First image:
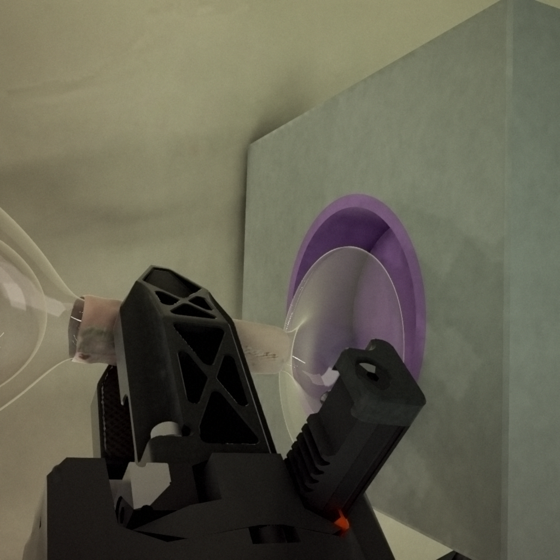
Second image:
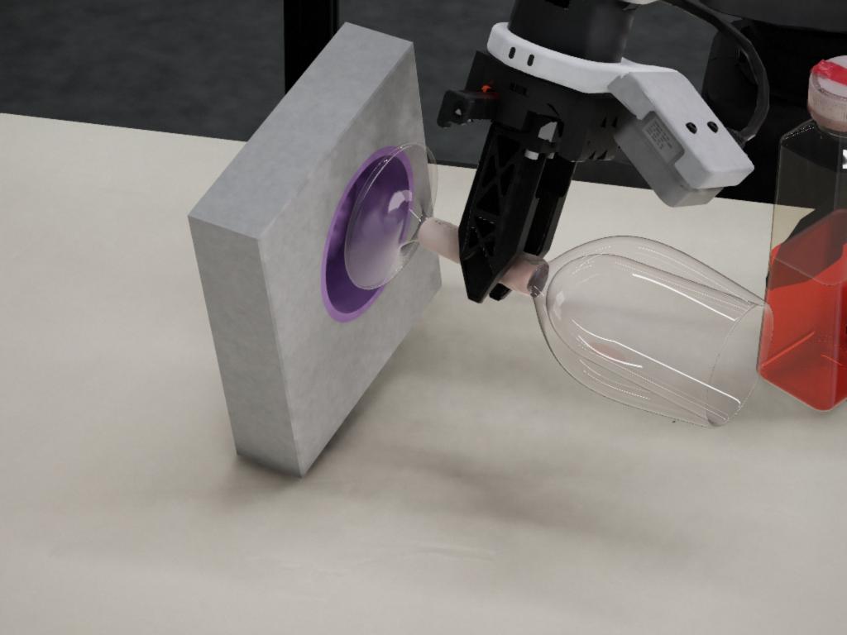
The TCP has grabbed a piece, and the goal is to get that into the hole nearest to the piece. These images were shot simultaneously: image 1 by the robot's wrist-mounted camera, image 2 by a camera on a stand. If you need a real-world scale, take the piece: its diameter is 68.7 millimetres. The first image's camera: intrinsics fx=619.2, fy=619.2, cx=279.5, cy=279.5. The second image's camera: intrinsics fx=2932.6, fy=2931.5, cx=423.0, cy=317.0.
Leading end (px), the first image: (335, 356)
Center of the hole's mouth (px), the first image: (343, 320)
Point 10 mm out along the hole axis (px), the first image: (315, 319)
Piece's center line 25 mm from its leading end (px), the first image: (262, 348)
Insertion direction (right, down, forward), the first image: [0.90, 0.05, 0.44]
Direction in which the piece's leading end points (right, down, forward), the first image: [0.89, 0.15, 0.43]
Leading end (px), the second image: (389, 215)
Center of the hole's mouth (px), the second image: (368, 234)
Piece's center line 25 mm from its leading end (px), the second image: (436, 235)
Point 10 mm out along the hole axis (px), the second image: (388, 241)
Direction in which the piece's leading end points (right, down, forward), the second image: [-0.82, -0.37, 0.44]
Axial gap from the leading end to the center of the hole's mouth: 0.005 m
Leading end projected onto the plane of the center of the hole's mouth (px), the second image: (380, 212)
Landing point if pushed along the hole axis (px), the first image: (348, 356)

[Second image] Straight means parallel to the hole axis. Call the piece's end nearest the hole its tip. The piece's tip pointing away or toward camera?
away

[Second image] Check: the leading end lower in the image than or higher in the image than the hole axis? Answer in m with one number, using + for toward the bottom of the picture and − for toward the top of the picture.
-0.011

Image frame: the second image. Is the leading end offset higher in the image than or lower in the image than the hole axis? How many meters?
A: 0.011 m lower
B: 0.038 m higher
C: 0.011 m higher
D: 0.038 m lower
C

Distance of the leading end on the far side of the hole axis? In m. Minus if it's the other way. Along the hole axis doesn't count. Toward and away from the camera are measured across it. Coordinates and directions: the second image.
0.004

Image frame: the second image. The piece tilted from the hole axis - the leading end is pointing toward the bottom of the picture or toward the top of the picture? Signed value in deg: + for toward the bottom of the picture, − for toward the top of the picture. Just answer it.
-4

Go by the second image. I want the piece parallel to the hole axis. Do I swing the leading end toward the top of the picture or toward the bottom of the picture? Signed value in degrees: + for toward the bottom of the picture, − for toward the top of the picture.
4

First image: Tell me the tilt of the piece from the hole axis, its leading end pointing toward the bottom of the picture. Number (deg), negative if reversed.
5

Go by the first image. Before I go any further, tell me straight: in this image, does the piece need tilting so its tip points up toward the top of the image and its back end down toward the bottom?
Yes
